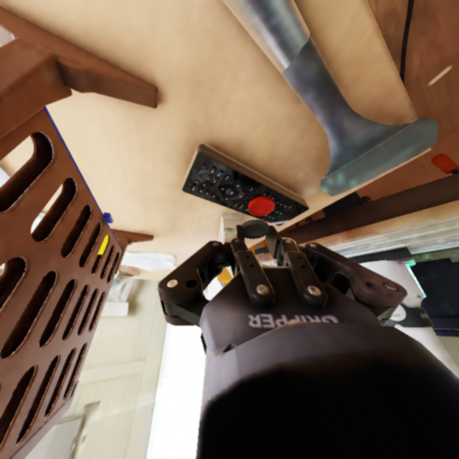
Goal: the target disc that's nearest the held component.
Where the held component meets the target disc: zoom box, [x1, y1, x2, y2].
[220, 170, 320, 270]
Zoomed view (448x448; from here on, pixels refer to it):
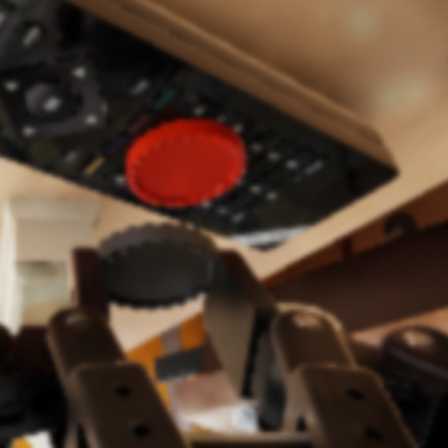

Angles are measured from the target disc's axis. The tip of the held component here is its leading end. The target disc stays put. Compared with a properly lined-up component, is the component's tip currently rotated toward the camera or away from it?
The tip is rotated 4° away from the camera.

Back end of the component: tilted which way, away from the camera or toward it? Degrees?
Toward the camera, 4°

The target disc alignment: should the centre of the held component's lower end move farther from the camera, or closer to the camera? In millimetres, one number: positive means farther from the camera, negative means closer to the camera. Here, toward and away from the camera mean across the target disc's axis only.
+5.0
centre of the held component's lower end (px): (152, 258)
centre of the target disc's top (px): (186, 174)
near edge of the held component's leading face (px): (145, 221)
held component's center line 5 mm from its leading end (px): (154, 275)
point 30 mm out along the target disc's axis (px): (200, 266)
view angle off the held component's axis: 56°
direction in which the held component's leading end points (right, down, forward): [0.01, -0.84, 0.55]
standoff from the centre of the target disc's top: 28.5 mm
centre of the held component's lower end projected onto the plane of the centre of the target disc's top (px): (142, 170)
